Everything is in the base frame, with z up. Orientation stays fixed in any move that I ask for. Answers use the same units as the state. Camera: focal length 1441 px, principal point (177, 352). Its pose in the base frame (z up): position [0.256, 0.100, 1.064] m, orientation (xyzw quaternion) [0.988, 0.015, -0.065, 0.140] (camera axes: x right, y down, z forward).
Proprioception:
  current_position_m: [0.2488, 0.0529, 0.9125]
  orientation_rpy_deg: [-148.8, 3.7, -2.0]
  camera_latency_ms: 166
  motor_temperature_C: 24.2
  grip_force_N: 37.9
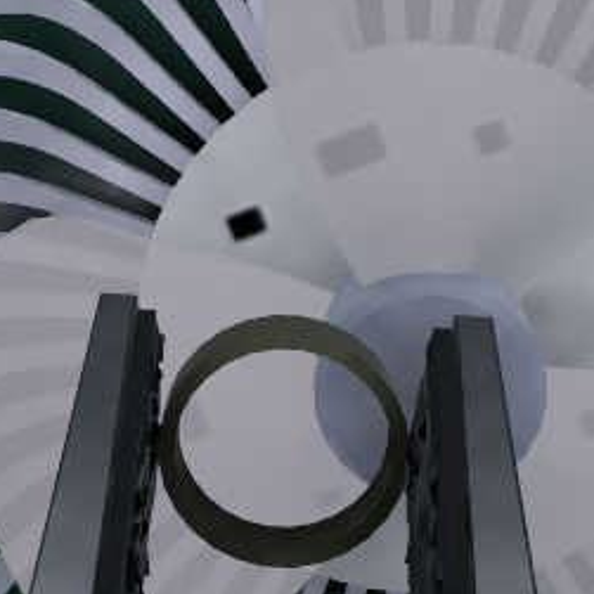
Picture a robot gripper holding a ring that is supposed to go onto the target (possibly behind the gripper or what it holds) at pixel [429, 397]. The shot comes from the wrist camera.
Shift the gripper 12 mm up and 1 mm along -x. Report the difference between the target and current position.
[-0.0010, 0.0000, 0.0120]

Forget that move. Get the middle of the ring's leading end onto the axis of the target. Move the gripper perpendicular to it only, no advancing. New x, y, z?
[0.2667, 0.0513, 0.9125]
